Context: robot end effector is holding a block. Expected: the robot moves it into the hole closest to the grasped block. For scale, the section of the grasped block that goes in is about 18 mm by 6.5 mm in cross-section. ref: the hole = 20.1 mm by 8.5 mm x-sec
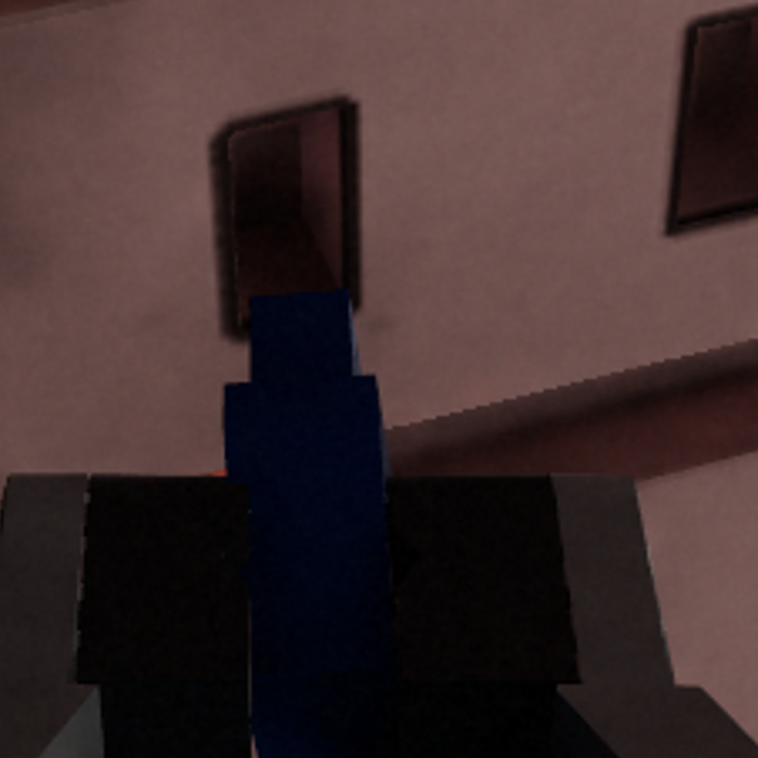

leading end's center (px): (315, 385)
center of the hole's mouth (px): (291, 224)
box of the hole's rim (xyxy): [228, 107, 348, 332]
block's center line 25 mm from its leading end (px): (327, 707)
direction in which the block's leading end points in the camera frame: [0.02, -0.66, 0.75]
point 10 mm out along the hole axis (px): (334, 317)
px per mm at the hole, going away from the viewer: 9.5
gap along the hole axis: 18.6 mm
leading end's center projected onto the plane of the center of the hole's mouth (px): (236, 204)
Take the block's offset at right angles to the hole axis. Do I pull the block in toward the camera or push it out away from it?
Push it out away from the camera, 4.2 mm.
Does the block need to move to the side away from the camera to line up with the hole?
Yes
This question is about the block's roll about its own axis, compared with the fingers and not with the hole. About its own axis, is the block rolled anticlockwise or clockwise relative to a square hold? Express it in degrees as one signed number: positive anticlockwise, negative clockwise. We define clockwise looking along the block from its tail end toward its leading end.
+7
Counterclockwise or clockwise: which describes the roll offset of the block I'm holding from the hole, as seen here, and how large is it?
Counterclockwise, 6°.
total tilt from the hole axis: 16°
